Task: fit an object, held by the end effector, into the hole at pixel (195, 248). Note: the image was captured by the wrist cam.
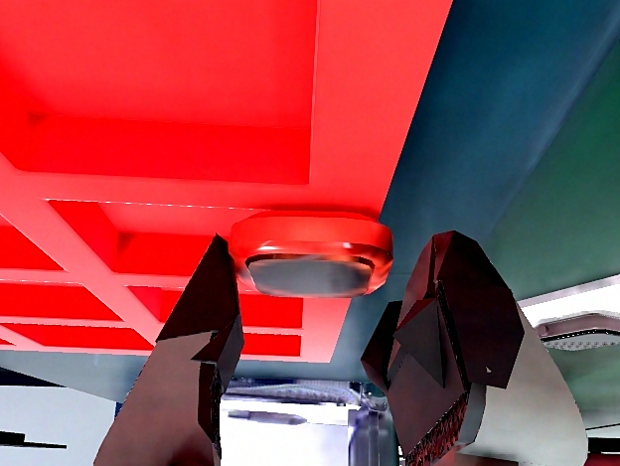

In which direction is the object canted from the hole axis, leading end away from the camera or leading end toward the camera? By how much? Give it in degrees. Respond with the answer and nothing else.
Toward, 1 deg
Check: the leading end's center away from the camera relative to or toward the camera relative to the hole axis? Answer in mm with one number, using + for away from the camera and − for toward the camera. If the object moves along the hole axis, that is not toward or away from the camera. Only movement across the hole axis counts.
-15.5
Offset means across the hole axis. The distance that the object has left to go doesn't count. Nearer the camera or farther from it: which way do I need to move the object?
Farther from it.
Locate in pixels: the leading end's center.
(311, 237)
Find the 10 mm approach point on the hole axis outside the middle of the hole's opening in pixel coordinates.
(191, 289)
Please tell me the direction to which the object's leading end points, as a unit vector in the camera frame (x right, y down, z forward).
[0.03, -0.95, 0.31]
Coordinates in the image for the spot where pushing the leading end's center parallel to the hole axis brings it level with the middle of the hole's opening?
(312, 232)
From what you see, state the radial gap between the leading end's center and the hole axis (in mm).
30.0 mm
